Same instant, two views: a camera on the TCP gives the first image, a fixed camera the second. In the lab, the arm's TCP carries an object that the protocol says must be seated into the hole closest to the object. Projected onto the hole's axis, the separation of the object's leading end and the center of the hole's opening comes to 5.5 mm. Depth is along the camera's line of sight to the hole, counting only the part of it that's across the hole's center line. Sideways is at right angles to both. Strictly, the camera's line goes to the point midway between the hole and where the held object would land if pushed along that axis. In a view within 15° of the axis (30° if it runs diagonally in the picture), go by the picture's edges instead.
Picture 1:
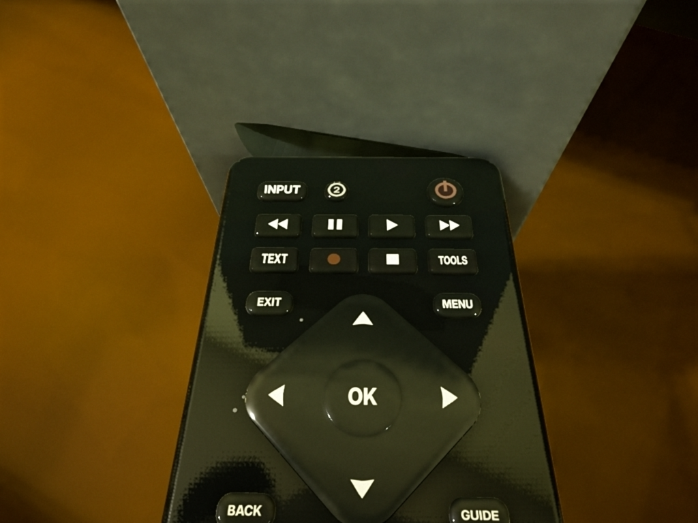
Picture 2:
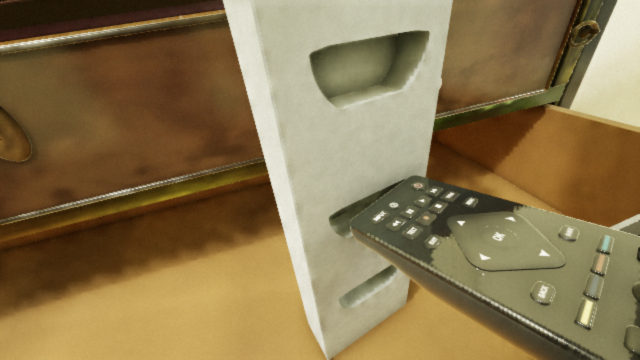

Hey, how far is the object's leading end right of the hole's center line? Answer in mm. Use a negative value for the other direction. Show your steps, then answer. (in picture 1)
Leading end at (363, 185), hole at (359, 170)
Gap along the axis ≈ 5.5 mm
Pushed straight in, it lands at (368, 165)
Its miss has a component of 7.2 px right
Scale that way ≈ 4.39 px/mm
Offset = 7.2 / 4.39 = 1.6 mm
So: +1.6
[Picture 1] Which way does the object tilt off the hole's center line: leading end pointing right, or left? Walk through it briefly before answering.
Leading end at (363, 185)
50 mm back along its center line: (361, 411)
If it were straight, that would be at (306, 412)
The difference has a component of 51.3 px right
At about 5.75 px/mm, that's 51.3 / 5.75 = 8.9 mm
Its tail end leans asin(8.9 / 50) = 10° that way, so its leading end points left
So: Left
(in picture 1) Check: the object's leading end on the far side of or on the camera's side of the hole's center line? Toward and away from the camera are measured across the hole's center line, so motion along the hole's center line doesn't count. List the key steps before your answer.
Picture 1: leading end at (363, 185), hole at (359, 170)
Picture 2: leading end at (383, 210), hole at (373, 209)
Let g be the gap along the axis, d the offset away from picture 1's camera, and s the offset to the right in picture 1
s ≈ 1.6 mm
In picture 1 it looks 2.9 mm out along the axis: 0.81 g + 0.58 d = 2.9
In picture 2 it looks -3.0 mm across the axis (down is positive): 0.71 d - 0.7 s = -3.0
Solving: g = 5.5 mm, d = -2.6 mm
So: Camera's side
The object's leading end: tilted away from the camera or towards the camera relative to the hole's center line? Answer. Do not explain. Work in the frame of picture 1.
Away
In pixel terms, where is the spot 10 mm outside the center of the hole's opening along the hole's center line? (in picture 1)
(350, 206)
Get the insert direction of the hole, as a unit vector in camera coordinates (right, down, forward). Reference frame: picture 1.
[0.21, -0.88, 0.43]
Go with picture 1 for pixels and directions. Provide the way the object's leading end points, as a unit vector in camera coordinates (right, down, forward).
[0.02, -0.84, 0.54]
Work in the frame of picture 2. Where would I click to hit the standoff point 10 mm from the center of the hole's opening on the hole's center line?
(386, 219)
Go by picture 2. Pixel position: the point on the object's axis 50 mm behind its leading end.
(491, 256)
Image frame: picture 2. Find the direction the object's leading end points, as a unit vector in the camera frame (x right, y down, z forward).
[-0.64, -0.27, 0.72]
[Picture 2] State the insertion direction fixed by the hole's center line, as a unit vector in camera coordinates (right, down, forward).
[-0.49, -0.43, 0.75]
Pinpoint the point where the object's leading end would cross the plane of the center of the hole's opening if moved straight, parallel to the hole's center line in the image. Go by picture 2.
(376, 204)
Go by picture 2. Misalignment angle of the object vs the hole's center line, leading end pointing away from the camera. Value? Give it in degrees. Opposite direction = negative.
-2
